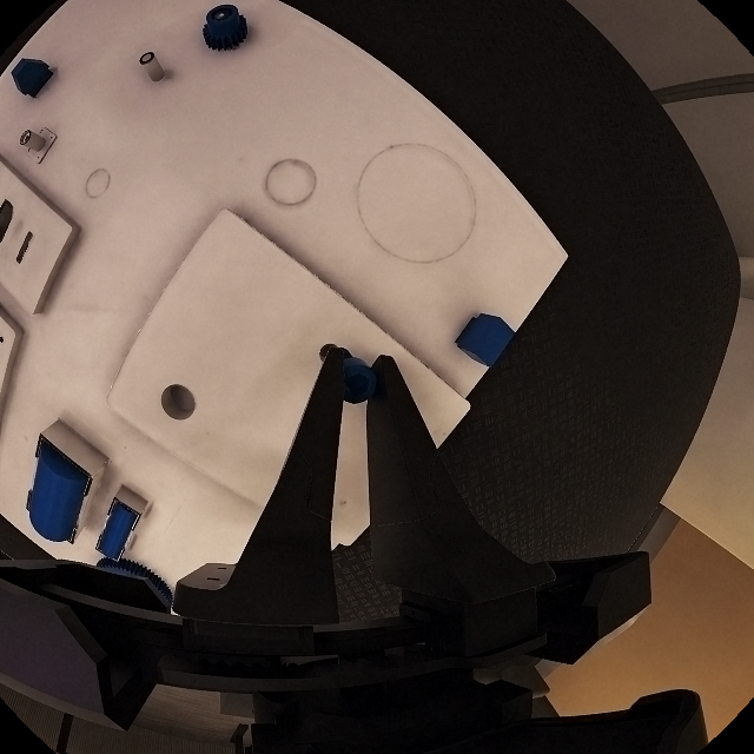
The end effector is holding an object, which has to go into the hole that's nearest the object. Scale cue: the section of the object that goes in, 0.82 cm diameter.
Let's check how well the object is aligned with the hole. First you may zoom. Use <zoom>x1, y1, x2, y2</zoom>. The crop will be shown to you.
<zoom>280, 280, 400, 400</zoom>
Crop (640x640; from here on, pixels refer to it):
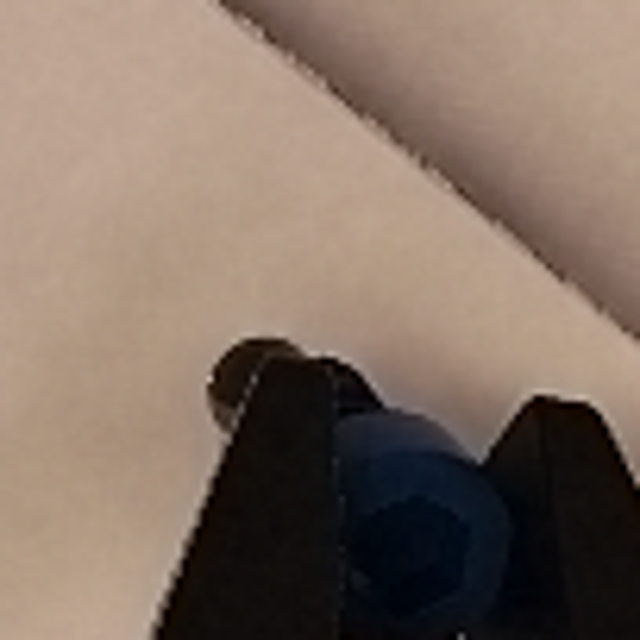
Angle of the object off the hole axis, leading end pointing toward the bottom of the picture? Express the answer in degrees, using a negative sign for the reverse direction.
-5
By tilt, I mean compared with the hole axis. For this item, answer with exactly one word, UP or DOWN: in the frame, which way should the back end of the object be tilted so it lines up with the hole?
UP
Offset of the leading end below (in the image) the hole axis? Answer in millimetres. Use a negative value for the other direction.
-3
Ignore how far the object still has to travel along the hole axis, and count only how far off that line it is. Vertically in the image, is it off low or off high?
High
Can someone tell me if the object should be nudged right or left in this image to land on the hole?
It should be nudged left.
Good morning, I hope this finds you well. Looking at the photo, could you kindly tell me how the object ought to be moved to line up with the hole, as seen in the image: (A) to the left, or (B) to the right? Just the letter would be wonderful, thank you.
A
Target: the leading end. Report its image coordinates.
[314, 410]
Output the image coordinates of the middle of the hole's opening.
[264, 392]
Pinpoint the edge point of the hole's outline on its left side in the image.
[209, 395]
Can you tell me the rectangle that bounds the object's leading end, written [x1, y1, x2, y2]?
[257, 354, 371, 465]
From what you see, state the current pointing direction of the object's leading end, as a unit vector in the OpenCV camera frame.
[-0.29, -0.35, 0.89]
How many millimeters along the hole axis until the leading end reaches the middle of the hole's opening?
Can't tell exactly from nearly end-on: probably 12 to 28 mm. A look from the side would settle it.
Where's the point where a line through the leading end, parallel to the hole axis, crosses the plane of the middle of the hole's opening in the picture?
[282, 359]
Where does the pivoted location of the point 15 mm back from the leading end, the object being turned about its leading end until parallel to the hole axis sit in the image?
[347, 461]
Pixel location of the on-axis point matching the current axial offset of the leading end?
[294, 448]
